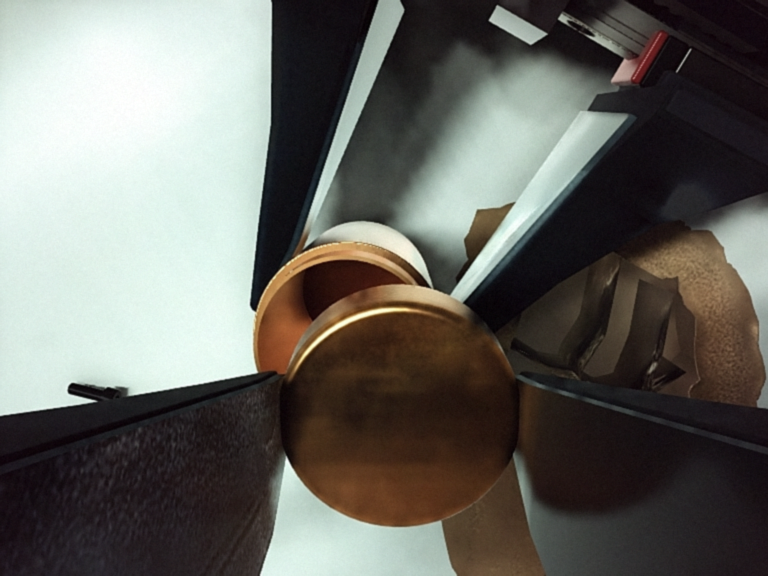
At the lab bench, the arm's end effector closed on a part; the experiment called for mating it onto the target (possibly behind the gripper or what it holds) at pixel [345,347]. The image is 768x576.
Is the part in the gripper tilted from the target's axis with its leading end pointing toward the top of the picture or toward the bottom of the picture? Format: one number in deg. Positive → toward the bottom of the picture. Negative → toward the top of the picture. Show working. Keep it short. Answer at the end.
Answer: Leading end at x=398, y=392
10 mm back along its center line: x=399, y=420
If it were straight, that would be at x=398, y=414
The difference has a component of 6.1 px toward the bottom of the picture
At about 7.07 px/mm, that's 6.1 / 7.07 = 0.9 mm
Its tail end leans asin(0.9 / 10) = 5° that way, so its leading end points toward the top of the picture
Final answer: -5
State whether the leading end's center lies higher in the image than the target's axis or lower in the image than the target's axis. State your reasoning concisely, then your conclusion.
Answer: Leading end at x=398, y=392, target at x=345, y=347
Gap along the axis ≈ 10.8 mm
Pushed straight on, it lands at x=397, y=372
Its miss has a component of 24.6 px toward the bottom of the picture
Scale that way ≈ 5.92 px/mm
Offset = 24.6 / 5.92 = 4.2 mm
Final answer: Lower
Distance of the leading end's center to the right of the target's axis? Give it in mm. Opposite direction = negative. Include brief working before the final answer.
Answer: Leading end at x=398, y=392, target at x=345, y=347
Gap along the axis ≈ 10.8 mm
Pushed straight on, it lands at x=397, y=372
Its miss has a component of 52.2 px to the right
Scale that way ≈ 6.1 px/mm
Offset = 52.2 / 6.1 = 8.6 mm
Final answer: 8.6
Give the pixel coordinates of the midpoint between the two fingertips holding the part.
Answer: x=398, y=392
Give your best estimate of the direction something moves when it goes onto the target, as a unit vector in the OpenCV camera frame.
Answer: [0.01, -0.16, 0.99]
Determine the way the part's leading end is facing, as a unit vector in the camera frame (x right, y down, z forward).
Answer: [0.00, -0.24, 0.97]
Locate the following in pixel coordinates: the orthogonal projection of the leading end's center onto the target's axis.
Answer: x=340, y=365
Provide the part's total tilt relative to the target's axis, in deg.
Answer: 5°
